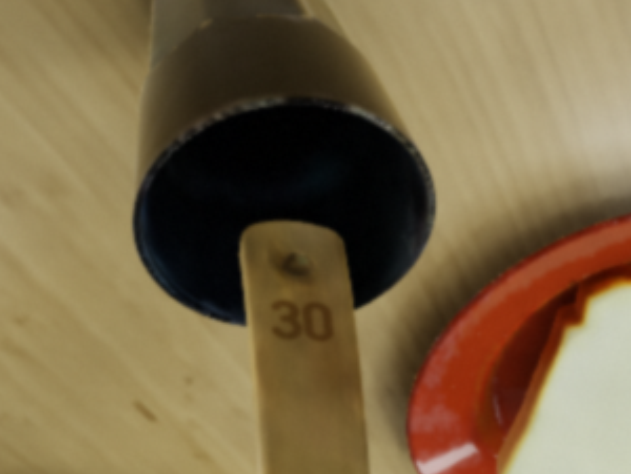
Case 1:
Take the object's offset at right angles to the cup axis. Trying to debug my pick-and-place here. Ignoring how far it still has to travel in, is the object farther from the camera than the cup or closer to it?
Closer
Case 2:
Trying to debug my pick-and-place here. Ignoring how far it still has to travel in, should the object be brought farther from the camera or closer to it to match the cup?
Farther
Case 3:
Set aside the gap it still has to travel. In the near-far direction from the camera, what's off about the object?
It's too near the camera.
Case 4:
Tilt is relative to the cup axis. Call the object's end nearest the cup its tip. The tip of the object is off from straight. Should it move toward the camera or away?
away
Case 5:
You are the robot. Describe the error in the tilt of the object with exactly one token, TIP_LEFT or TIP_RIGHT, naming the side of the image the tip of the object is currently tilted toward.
TIP_RIGHT
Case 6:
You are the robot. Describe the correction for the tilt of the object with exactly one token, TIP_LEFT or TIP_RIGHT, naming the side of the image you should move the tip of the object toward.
TIP_LEFT
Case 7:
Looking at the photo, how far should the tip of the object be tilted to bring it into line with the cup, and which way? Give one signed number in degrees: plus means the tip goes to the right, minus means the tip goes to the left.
-5°
